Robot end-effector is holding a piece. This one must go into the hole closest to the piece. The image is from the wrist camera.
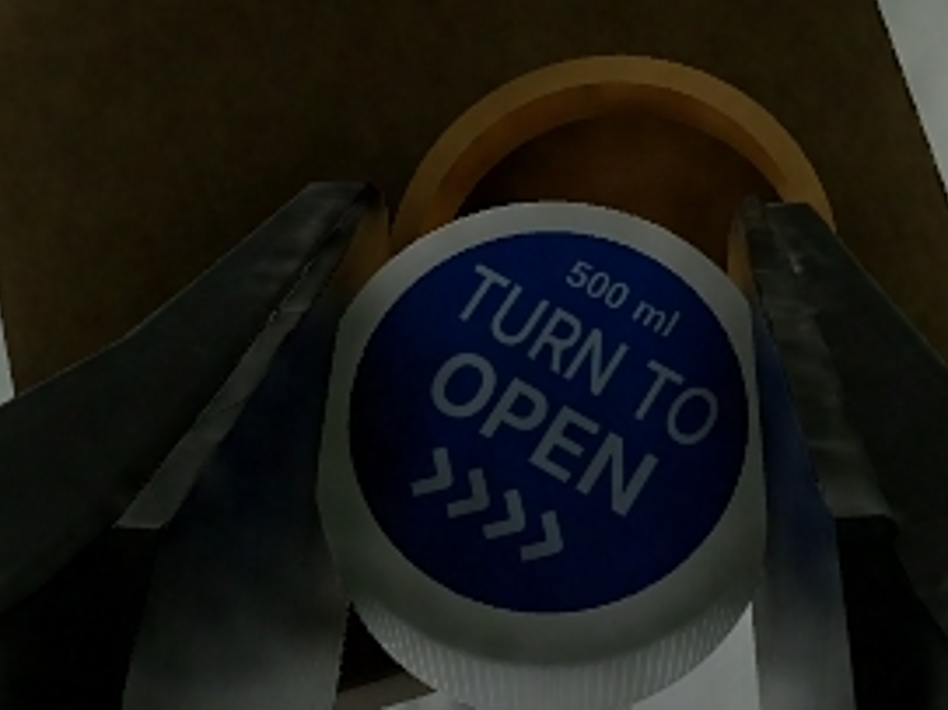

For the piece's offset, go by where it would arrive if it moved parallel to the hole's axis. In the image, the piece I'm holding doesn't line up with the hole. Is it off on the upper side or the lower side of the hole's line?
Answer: lower
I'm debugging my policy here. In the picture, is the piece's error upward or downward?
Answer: Downward
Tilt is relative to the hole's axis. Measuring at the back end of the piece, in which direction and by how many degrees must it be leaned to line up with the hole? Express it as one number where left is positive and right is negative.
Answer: +6°
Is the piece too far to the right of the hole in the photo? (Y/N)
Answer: N
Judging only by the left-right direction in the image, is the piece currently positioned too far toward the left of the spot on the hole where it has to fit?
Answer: Yes
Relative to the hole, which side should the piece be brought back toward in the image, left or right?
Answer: Right
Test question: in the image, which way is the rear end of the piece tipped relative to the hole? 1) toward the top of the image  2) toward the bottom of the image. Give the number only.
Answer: 1
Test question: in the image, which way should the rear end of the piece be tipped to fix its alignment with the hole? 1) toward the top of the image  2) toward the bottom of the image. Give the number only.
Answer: 2
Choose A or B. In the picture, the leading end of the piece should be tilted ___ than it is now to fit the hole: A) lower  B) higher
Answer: B
